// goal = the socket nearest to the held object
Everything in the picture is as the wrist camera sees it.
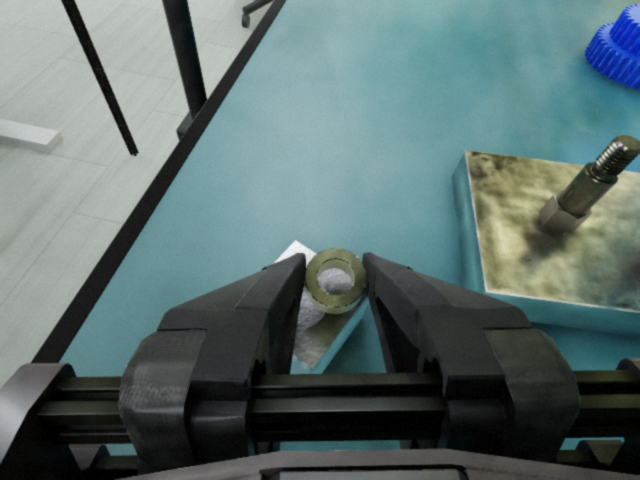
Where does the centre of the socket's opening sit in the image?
(297, 299)
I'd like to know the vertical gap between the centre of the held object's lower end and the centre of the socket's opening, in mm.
6 mm
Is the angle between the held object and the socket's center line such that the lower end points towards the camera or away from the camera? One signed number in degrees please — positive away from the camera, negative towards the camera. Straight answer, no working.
12
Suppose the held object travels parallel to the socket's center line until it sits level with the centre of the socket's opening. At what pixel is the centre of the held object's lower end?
(333, 291)
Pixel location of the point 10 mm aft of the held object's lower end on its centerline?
(335, 278)
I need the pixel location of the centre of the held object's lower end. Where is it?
(334, 285)
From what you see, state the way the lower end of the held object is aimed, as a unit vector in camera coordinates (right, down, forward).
[-0.02, 0.39, 0.92]
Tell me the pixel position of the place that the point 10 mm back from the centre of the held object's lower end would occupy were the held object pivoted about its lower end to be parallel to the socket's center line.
(336, 273)
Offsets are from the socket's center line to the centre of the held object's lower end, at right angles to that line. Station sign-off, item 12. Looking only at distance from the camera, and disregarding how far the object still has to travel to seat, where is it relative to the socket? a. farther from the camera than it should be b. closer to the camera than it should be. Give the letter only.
a
